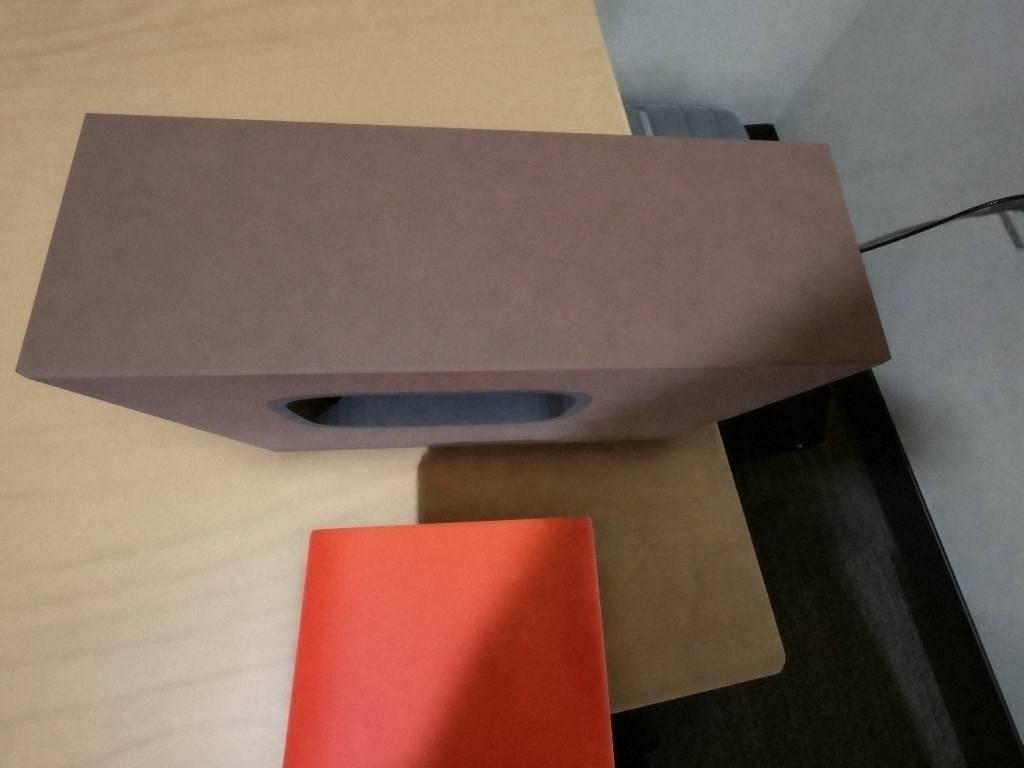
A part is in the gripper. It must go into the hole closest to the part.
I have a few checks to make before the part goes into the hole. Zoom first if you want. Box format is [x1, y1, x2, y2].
[180, 178, 770, 768]
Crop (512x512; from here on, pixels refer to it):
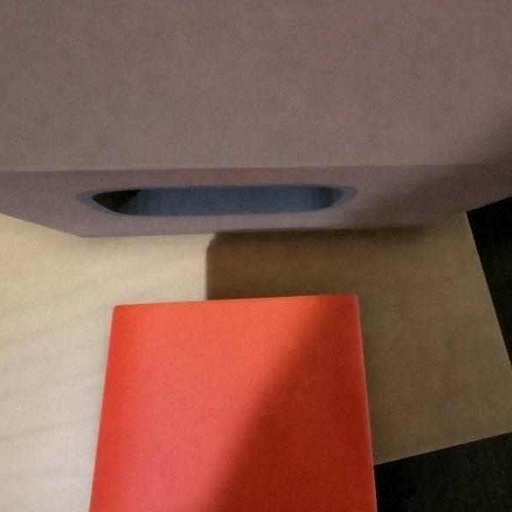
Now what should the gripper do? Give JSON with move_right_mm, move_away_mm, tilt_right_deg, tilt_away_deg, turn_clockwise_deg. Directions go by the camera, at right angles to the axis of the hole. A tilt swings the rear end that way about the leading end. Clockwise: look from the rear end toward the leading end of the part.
{"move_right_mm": -2.6, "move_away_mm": -1.9, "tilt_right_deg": 1, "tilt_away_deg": 5, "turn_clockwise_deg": 0}
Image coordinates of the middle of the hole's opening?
[224, 202]
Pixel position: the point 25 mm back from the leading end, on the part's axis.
[238, 468]
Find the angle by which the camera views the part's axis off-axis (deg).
87°
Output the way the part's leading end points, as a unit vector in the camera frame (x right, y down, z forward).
[-0.04, -0.94, 0.35]
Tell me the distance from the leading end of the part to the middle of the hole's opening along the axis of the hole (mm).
17.3 mm
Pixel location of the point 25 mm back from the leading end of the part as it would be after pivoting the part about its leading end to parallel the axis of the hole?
[241, 462]
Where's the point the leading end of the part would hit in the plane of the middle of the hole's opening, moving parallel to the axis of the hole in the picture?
[238, 204]
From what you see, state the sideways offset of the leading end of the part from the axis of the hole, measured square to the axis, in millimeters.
3.2 mm
